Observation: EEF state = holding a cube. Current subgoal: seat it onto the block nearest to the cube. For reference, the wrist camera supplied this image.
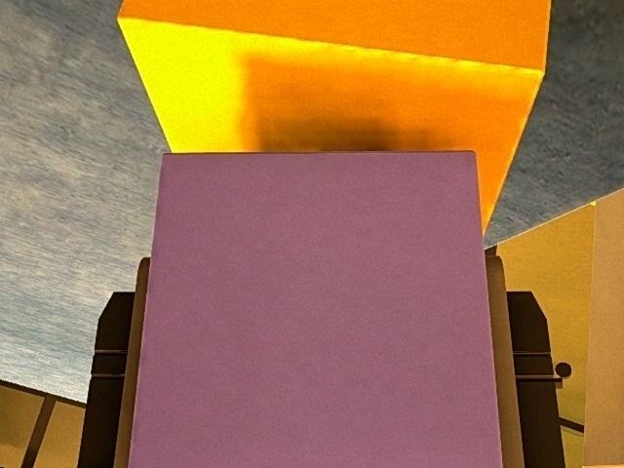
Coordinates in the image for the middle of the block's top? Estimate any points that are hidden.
(328, 158)

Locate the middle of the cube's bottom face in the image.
(321, 216)

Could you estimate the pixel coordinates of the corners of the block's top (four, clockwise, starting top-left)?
(113, 17), (546, 73), (477, 256), (194, 210)

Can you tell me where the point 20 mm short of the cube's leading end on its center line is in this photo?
(320, 318)

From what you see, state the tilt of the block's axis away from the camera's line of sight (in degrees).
60

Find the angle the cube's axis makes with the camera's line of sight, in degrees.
65

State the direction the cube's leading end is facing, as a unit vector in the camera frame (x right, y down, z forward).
[0.01, -0.92, 0.40]

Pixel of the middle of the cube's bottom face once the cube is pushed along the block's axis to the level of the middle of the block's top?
(335, 151)

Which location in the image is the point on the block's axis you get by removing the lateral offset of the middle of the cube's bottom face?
(314, 222)

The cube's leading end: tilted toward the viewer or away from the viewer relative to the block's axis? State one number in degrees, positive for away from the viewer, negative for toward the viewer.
0

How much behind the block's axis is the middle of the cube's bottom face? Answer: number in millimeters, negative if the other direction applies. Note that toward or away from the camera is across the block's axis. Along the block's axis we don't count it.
-3.1

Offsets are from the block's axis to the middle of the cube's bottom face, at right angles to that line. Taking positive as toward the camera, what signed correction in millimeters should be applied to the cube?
-3.1 mm

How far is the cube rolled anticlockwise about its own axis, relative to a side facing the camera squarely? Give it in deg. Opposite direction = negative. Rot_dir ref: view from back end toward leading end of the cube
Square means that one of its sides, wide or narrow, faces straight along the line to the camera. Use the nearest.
2

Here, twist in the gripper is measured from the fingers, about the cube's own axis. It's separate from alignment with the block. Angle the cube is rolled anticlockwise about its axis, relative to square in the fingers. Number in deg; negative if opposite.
-1

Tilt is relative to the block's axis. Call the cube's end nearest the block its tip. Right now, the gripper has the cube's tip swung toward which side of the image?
Left

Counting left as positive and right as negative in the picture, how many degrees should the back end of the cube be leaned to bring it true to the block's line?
11°

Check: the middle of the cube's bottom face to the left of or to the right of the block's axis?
right

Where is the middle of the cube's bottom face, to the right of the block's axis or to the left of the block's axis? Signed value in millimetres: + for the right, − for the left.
1.1
